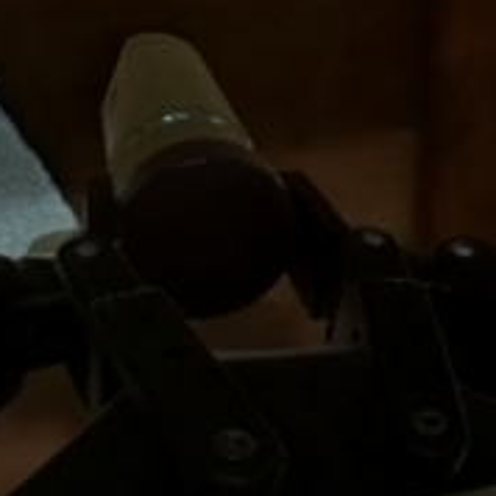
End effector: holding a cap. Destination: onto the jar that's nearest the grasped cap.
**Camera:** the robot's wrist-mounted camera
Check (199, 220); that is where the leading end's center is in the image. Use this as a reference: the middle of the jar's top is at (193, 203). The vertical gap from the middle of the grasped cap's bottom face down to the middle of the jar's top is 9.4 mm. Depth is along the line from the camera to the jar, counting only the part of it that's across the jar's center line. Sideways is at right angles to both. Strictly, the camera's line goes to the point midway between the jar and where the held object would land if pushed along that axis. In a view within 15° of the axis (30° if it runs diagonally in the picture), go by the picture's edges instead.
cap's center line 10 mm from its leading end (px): (206, 241)
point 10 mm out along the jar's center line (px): (200, 224)
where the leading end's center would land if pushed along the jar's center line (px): (193, 201)
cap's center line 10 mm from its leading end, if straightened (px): (206, 242)
